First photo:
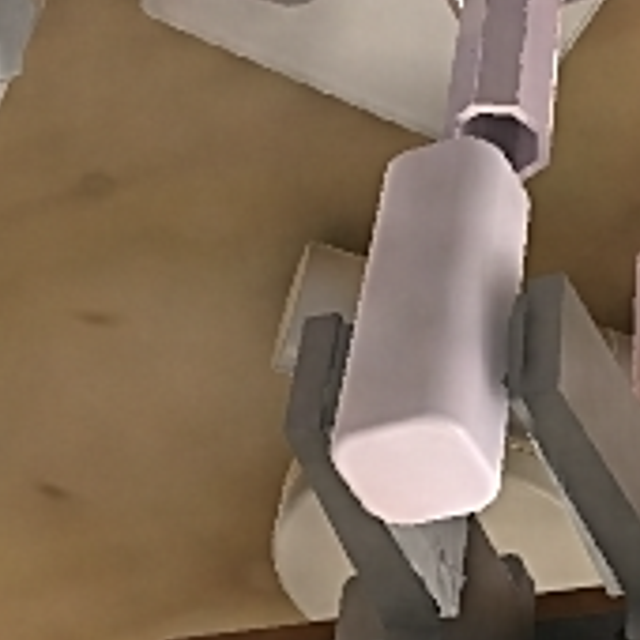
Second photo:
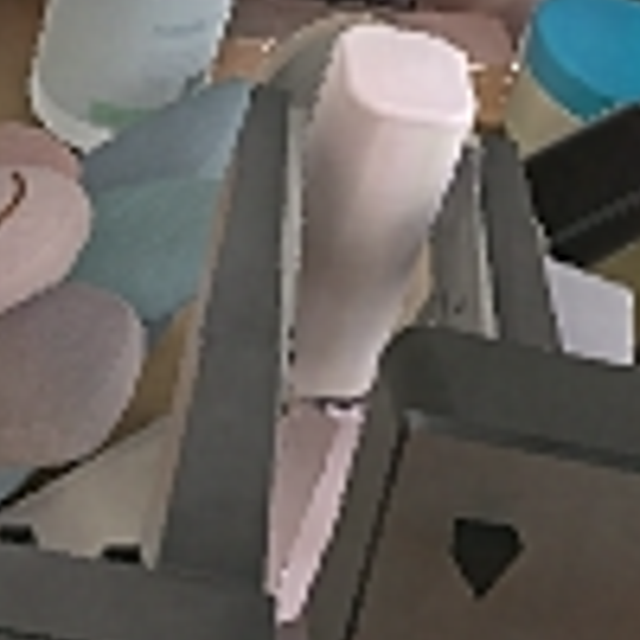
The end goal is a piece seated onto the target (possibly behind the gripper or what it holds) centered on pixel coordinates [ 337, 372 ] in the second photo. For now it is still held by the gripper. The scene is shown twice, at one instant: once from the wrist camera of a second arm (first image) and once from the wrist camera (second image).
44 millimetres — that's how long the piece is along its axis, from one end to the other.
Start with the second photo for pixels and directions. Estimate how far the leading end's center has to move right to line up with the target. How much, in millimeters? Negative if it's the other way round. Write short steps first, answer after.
Leading end at (309, 344), target at (337, 372)
Gap along the axis ≈ 5.2 mm
Pushed straight on, it lands at (298, 373)
Its miss has a component of 36.4 px left
Scale that way ≈ 7.92 px/mm
Offset = 36.4 / 7.92 = 4.6 mm
So: 4.6
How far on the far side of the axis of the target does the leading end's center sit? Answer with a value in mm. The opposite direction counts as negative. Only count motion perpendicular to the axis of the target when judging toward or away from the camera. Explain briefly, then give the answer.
The second photo: leading end at (309, 344), target at (337, 372)
The first photo: leading end at (457, 188), target at (496, 145)
Let g be the gap along the axis, d the offset away from the second photo's camera, and s the offset to the right in the second photo
s ≈ -4.6 mm
In the second photo it looks 1.7 mm out along the axis: 0.7 g + 0.72 d + 0.01 s = 1.7
In the first photo it looks 6.0 mm out along the axis: 0.68 g - 0.72 d - 0.12 s = 6.0
Solving: g = 5.2 mm, d = -2.6 mm
So: -2.6
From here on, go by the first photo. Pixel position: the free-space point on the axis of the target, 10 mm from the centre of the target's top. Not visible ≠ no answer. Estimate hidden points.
(489, 201)
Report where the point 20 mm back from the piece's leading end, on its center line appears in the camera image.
(439, 308)
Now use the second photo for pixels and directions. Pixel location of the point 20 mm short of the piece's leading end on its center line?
(352, 223)
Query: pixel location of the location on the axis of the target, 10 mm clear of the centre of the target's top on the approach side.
(359, 316)
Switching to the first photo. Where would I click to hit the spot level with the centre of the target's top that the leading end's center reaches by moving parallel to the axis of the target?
(461, 159)
